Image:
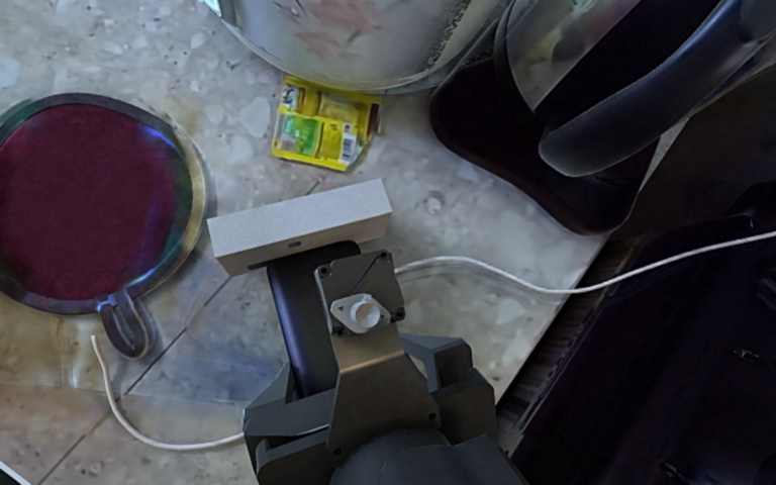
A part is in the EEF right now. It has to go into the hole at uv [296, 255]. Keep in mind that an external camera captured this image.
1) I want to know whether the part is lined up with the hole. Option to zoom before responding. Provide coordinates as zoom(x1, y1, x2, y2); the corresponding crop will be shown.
zoom(180, 140, 410, 370)
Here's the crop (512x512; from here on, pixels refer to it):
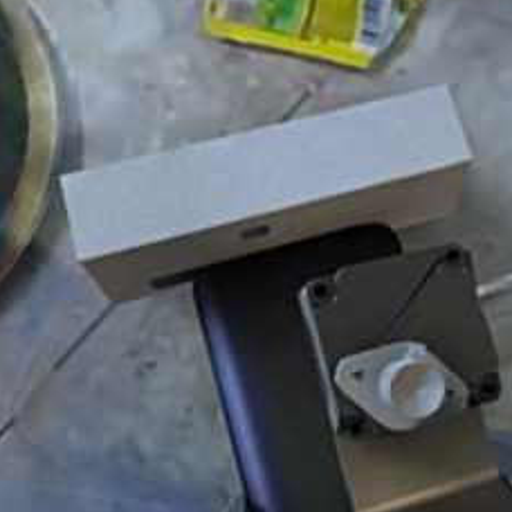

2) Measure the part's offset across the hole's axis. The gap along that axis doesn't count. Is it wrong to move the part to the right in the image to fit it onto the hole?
Yes

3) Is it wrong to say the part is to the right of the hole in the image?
No

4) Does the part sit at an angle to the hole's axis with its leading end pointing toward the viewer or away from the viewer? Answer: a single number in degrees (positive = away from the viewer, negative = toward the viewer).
1

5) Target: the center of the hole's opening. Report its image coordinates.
[260, 256]

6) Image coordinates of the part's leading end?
[292, 245]

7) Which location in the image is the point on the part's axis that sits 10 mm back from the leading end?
[300, 274]

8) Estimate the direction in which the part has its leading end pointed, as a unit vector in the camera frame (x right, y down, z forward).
[-0.32, -0.90, 0.30]

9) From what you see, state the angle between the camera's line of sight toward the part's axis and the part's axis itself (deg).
70°

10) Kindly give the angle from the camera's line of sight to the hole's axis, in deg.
72°

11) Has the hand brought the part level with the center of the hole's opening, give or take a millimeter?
yes

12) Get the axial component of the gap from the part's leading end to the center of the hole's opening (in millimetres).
0.1 mm

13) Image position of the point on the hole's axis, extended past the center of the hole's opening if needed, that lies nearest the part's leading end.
[260, 256]

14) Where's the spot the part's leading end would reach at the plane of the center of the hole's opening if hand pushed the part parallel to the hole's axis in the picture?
[292, 244]

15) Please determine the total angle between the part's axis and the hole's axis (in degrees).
1°
